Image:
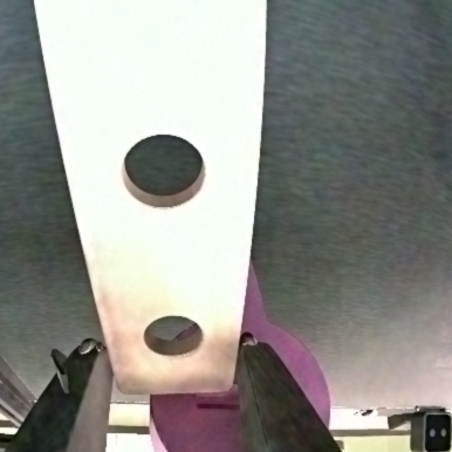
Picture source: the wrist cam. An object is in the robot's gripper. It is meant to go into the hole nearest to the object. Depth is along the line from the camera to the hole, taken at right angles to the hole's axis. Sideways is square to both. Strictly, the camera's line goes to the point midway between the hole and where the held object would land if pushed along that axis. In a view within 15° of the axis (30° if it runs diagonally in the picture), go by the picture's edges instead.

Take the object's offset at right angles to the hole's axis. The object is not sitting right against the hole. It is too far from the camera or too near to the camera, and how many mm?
Too near to the camera, by 15.3 mm.
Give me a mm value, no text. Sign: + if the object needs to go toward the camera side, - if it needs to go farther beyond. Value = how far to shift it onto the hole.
-15.3
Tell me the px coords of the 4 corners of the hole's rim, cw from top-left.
[196, 382], [291, 386], [293, 410], [196, 408]
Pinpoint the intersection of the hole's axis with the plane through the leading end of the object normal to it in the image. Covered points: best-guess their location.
[264, 373]
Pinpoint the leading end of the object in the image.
[175, 386]
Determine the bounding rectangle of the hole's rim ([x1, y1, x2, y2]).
[196, 382, 293, 410]
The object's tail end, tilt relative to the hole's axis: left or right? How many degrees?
left, 13 degrees
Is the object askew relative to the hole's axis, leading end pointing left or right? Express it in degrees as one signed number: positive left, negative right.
-13
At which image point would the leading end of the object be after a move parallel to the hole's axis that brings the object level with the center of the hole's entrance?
[170, 408]
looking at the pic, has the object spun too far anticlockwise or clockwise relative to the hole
anticlockwise
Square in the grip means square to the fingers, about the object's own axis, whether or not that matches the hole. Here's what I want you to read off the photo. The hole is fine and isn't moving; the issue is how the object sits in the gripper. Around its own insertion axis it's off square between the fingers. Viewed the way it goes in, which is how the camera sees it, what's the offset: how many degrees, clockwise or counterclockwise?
2 degrees counterclockwise
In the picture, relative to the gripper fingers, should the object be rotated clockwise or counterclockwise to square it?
It should be rotated clockwise.
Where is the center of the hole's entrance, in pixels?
[246, 397]
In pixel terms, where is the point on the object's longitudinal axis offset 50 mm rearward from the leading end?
[165, 207]
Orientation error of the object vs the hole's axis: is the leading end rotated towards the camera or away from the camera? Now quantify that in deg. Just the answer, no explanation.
towards, 11 degrees
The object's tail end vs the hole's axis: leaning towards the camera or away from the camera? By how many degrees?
away, 11 degrees
